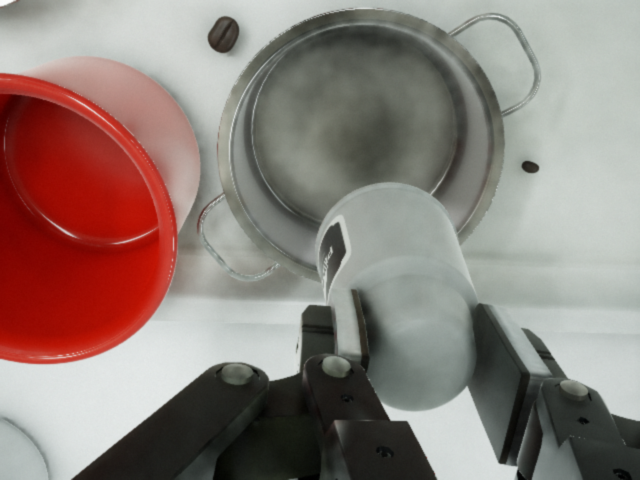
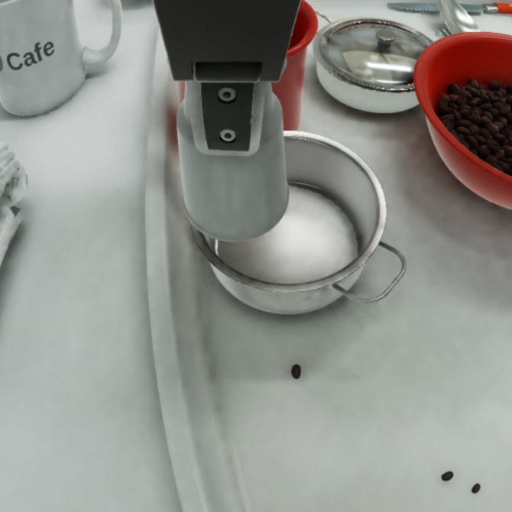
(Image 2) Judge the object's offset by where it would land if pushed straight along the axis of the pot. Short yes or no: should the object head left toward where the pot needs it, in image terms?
No

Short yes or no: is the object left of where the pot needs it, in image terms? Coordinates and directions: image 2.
Yes

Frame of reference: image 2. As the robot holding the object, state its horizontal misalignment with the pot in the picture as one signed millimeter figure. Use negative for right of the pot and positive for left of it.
+23.9 mm

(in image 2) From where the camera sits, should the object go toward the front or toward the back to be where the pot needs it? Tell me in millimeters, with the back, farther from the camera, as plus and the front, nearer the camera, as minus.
+11.4 mm

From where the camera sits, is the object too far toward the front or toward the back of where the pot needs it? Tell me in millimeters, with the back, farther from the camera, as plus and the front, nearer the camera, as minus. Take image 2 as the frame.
-11.4 mm

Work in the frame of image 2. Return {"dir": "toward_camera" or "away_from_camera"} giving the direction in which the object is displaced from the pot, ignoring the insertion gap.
{"dir": "toward_camera"}
